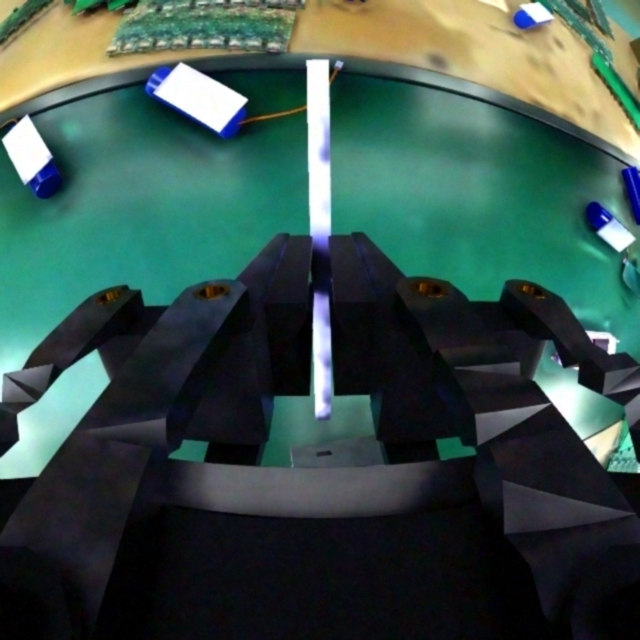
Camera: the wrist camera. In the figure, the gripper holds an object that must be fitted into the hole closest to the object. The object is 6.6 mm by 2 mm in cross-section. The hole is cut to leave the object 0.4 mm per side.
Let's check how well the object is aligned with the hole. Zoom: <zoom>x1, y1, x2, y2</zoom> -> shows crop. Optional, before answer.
<zoom>240, 360, 380, 500</zoom>
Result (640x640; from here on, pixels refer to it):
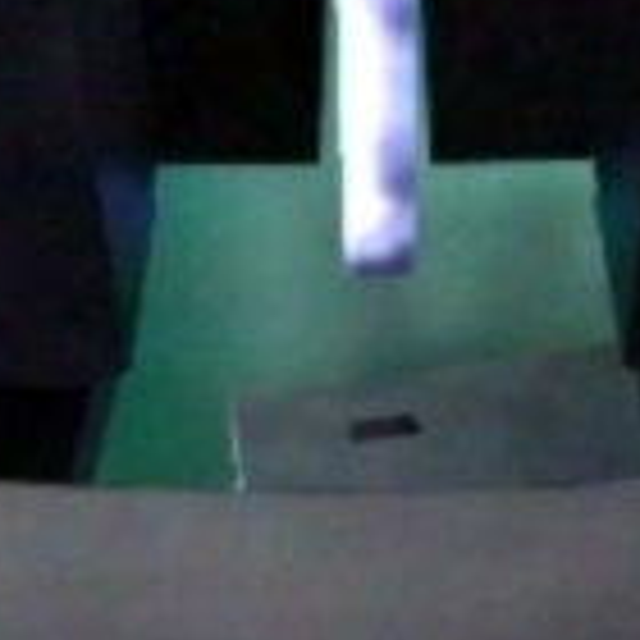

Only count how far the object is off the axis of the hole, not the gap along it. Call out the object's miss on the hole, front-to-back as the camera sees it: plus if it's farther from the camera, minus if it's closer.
+1.8 mm

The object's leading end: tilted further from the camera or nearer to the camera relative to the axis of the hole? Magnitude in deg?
0°

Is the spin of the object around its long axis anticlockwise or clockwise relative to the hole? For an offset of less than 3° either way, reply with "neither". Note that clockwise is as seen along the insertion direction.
clockwise

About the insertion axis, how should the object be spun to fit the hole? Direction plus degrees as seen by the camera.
CCW 10°

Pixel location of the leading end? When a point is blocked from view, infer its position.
(379, 269)

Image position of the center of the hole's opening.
(384, 427)

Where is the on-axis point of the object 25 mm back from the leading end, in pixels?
(377, 70)

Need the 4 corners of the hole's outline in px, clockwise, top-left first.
(348, 422), (415, 413), (420, 432), (352, 442)

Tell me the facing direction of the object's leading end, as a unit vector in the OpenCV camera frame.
[0.01, 0.89, 0.46]

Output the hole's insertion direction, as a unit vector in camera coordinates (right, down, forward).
[0.01, 0.88, 0.47]

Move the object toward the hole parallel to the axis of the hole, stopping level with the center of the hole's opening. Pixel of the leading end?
(379, 415)

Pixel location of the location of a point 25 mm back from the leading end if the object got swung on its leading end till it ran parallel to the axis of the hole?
(379, 71)
